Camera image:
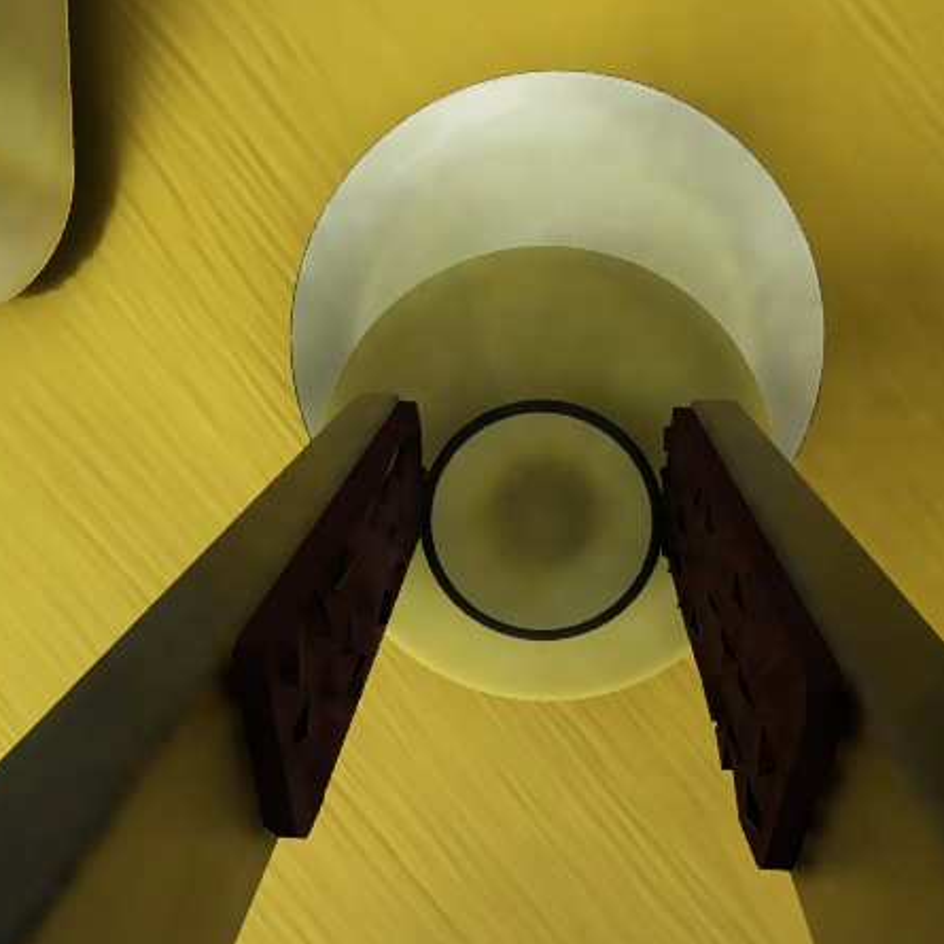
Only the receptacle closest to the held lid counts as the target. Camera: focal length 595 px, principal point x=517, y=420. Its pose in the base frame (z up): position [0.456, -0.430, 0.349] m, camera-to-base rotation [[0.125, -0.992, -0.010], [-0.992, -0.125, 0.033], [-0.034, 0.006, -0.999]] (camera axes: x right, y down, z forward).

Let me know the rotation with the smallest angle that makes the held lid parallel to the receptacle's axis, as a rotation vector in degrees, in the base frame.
[0, 4, 0]
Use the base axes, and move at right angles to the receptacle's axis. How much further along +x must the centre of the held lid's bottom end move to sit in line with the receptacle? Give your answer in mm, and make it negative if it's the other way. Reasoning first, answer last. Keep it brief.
Move right ≈ 1.9 mm, along [0.13, -0.99, 0.00]
Move toward the bottom of the picture ≈ -23.3 mm, along [-0.99, -0.13, 0.00]
x: 1.9 × 0.13 + -23.3 × -0.99 = 23.3 mm
Answer: 23.3
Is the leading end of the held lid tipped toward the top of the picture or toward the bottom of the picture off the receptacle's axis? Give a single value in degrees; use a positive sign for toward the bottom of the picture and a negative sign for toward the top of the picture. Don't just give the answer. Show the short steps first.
Leading end at x=542, y=477
30 mm back along its center line: x=540, y=520
If it were straight, that would be at x=544, y=504
The difference has a component of 16.3 px toward the bottom of the picture
At about 8.74 px/mm, that's 16.3 / 8.74 = 1.9 mm
Its top leans asin(1.9 / 30) = 4° that way, so its leading end points toward the top of the picture
Answer: -4
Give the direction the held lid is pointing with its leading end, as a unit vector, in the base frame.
[0.06, -0.01, -1.00]
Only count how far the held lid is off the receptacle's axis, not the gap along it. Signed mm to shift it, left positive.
-1.9 mm
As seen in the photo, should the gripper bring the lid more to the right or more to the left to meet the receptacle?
It should bring it more to the right.
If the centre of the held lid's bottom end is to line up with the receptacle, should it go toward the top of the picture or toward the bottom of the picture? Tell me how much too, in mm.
Up, 23.3 mm
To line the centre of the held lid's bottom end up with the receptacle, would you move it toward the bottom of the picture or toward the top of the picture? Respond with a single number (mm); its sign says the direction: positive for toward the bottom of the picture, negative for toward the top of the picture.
-23.3
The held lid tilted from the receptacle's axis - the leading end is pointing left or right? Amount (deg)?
Right, 1°
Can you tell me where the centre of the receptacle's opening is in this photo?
x=553, y=338
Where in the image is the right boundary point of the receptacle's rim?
x=815, y=336
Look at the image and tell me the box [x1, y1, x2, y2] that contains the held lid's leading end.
[319, 246, 774, 696]
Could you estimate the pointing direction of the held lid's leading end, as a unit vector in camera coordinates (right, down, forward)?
[0.05, -0.07, 1.00]
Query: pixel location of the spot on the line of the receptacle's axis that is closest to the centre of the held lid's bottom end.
x=554, y=336
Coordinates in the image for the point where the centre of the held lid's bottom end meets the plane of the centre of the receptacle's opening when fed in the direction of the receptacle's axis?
x=542, y=476
